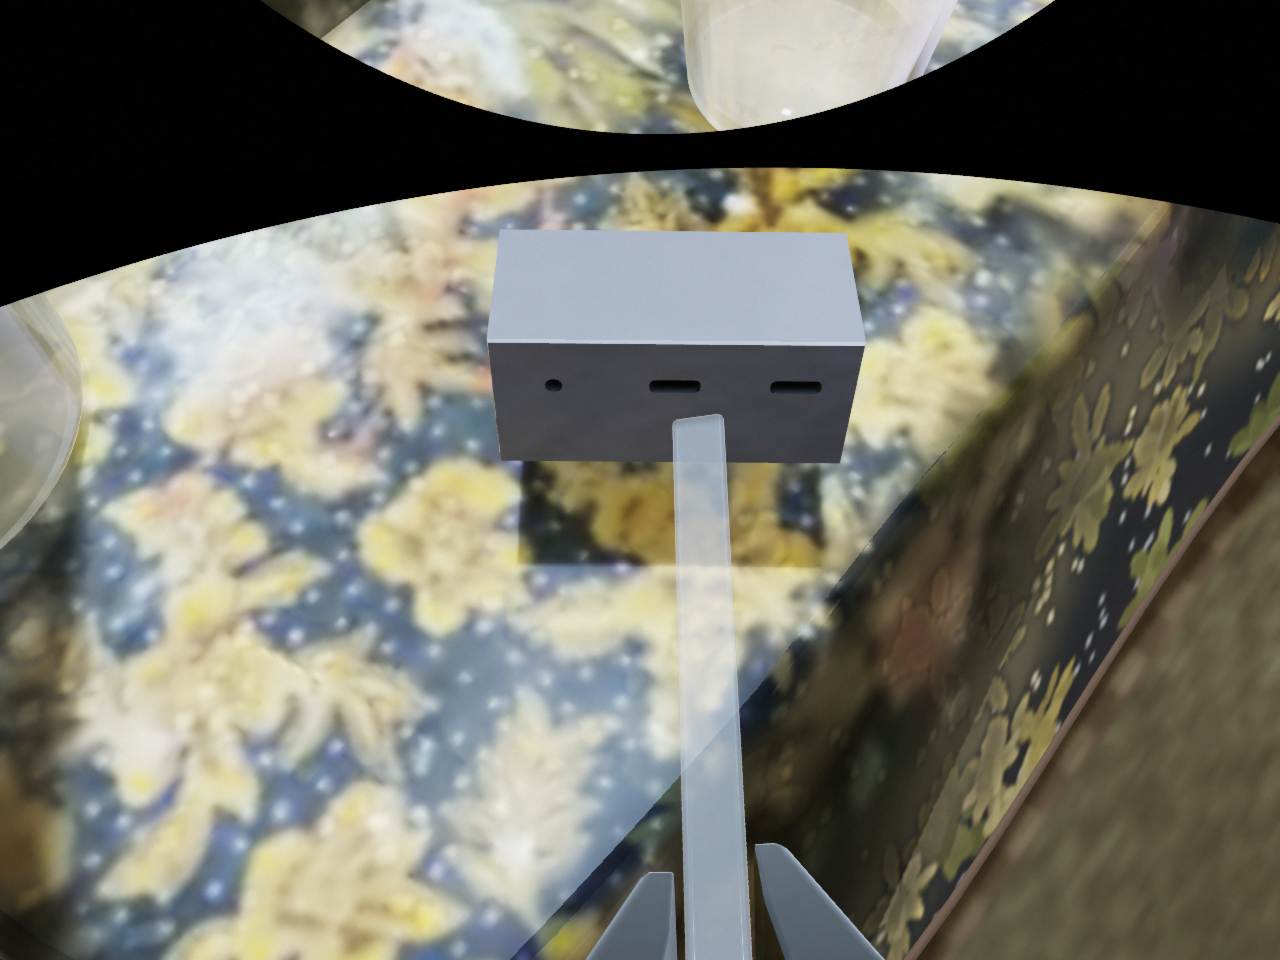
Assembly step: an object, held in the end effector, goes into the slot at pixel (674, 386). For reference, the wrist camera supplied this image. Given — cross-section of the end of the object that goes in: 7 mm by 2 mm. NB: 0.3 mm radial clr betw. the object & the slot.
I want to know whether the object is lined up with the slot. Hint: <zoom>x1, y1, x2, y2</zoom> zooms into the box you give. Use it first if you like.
<zoom>480, 130, 970, 620</zoom>
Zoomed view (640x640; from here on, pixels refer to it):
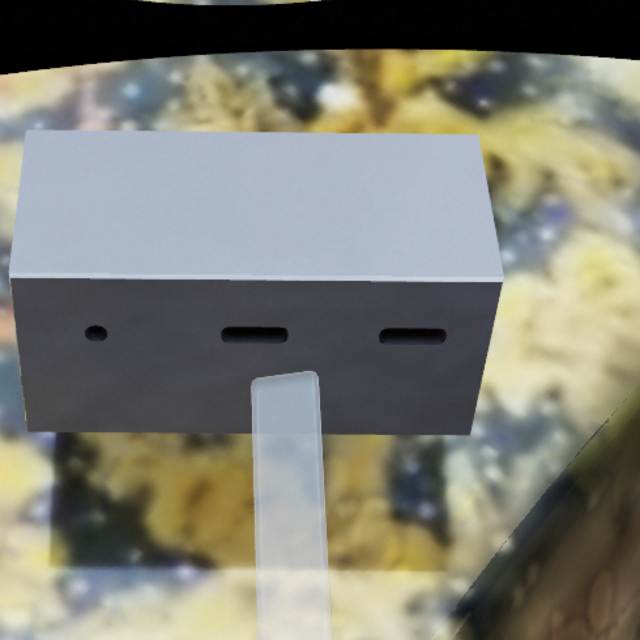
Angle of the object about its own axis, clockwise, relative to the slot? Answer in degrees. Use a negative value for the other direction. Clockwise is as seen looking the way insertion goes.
-13.8
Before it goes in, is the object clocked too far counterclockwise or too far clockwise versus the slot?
counterclockwise
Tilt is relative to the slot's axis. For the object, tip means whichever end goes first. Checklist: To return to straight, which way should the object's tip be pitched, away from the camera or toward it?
The tip should be pitched 8.4° away from the camera.
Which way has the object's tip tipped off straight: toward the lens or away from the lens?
Toward the lens, by 8.4°.
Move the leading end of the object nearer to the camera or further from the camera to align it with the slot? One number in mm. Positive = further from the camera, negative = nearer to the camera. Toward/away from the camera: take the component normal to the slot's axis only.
8
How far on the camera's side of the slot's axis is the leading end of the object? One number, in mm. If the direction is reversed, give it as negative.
8
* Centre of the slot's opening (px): [254, 335]
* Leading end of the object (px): [284, 377]
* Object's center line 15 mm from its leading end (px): [289, 501]
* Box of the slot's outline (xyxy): [220, 326, 288, 343]
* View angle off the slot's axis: 45.1 deg
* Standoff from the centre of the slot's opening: 14 mm
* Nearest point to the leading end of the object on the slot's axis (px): [257, 429]
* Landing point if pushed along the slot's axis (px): [280, 282]
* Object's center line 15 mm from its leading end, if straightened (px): [289, 489]
